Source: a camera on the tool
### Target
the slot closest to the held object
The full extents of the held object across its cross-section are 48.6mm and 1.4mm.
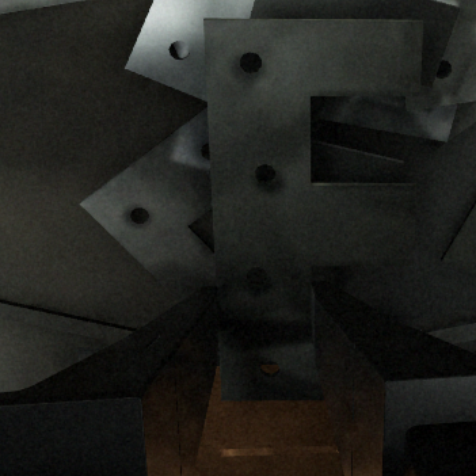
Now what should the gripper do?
Roll the held object 3° counterclockwise, as seen from its tail end. Move the held object 5.5 mm closer to the camera. Then slide it straight in.
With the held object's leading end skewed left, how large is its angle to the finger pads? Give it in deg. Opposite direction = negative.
0
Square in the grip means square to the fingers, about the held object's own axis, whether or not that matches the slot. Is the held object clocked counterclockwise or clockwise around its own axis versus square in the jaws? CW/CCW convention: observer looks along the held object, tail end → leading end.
Clockwise
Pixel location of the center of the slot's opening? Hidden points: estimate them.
[315, 449]
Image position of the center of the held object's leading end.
[314, 398]
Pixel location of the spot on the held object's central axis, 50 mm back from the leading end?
[314, 228]
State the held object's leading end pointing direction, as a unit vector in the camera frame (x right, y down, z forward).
[-0.01, 0.95, 0.30]
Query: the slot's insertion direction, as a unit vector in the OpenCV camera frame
[-0.03, 0.95, 0.32]
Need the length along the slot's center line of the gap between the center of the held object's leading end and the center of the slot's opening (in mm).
11.5 mm
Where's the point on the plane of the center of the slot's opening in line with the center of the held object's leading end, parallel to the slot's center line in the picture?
[314, 433]
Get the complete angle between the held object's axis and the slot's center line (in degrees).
2°
